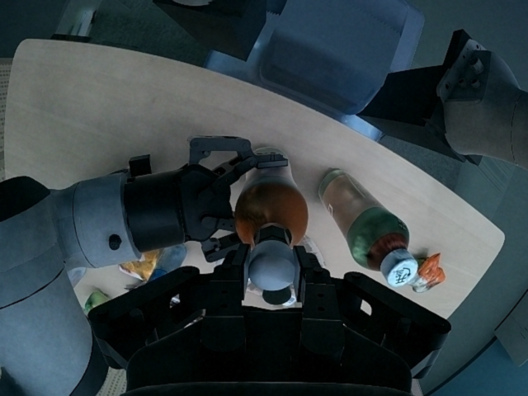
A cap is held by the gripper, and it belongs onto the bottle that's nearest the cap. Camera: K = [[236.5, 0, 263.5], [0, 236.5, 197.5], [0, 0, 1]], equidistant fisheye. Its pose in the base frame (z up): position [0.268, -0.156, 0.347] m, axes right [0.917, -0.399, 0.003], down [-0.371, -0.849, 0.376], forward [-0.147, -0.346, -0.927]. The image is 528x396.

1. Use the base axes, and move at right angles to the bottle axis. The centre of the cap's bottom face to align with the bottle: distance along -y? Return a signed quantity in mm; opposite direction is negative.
-2.5
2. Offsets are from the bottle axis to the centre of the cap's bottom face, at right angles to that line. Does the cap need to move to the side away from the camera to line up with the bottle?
No
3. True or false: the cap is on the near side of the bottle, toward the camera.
False
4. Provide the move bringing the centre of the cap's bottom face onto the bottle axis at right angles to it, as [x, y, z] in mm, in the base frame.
[1.6, 2.5, 0.0]
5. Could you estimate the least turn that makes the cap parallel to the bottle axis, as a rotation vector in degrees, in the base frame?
[1, 2, 0]
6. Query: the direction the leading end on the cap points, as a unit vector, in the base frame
[0.04, -0.01, -1.00]
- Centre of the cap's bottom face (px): (272, 257)
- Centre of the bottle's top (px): (272, 249)
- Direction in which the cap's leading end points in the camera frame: [0.04, -0.38, 0.92]
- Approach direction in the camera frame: [0.00, -0.38, 0.93]
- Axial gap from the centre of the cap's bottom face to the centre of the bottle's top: 5.2 mm
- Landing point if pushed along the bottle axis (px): (271, 253)
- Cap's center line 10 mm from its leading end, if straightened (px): (272, 267)
